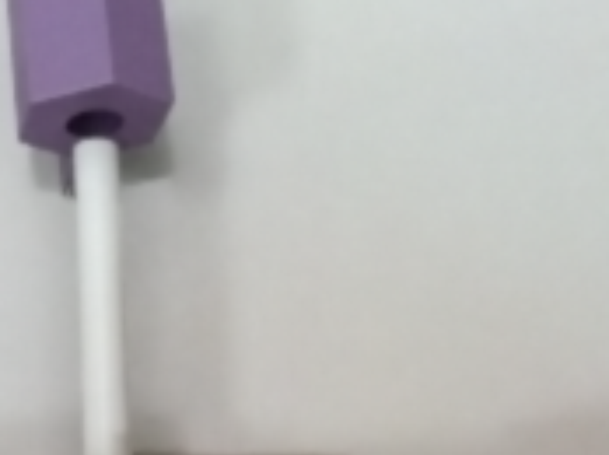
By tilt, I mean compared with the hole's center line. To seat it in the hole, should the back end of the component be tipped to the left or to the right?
right
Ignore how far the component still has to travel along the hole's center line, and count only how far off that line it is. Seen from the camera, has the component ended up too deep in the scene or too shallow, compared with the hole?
Too deep
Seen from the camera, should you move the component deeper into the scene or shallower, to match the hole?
Shallower
